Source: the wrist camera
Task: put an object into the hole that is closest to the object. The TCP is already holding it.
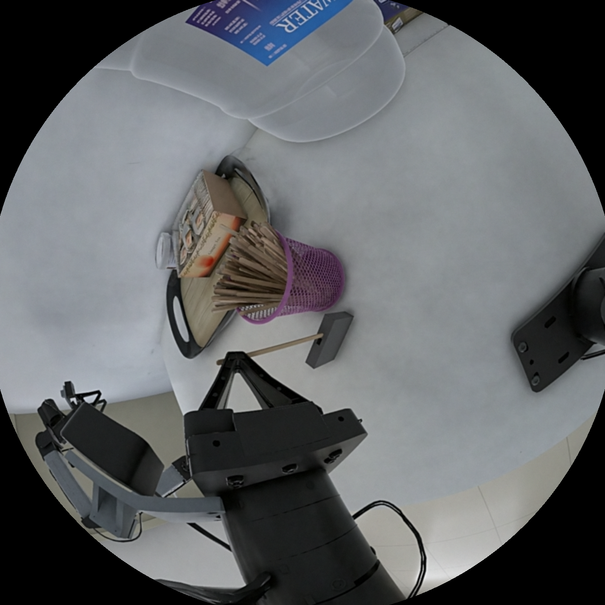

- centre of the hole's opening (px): x=319, y=341
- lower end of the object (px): x=322, y=334
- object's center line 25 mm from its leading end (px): x=303, y=340
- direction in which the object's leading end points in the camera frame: [0.76, -0.11, 0.64]
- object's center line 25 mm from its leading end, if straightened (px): x=307, y=338
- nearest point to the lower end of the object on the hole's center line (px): x=318, y=341
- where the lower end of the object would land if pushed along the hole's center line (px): x=323, y=334
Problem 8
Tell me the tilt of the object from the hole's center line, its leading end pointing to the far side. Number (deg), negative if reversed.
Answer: -12
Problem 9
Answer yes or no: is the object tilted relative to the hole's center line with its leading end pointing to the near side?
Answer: yes
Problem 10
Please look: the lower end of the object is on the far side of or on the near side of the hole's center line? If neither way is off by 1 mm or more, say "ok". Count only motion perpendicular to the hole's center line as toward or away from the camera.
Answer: near side
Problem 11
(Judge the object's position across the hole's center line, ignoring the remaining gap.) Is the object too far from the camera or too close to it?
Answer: Too close to the camera, by 8 mm.
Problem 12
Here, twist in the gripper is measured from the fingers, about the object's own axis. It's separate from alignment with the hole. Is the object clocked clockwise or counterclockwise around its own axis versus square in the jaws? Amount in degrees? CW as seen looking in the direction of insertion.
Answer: Unclear from this view: probably between 7° clockwise and 56° counterclockwise. A closer look or another angle would help.
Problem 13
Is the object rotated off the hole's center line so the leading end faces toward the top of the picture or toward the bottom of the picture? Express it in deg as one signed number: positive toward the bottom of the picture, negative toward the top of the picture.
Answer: -1
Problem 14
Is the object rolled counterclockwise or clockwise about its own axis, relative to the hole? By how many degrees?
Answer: Unclear from this view: probably between 16° clockwise and 47° counterclockwise. I'd look again from closer, or from another side.
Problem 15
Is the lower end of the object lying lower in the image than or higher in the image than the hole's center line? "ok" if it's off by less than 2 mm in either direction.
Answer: higher
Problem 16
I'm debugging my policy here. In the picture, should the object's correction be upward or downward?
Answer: Downward
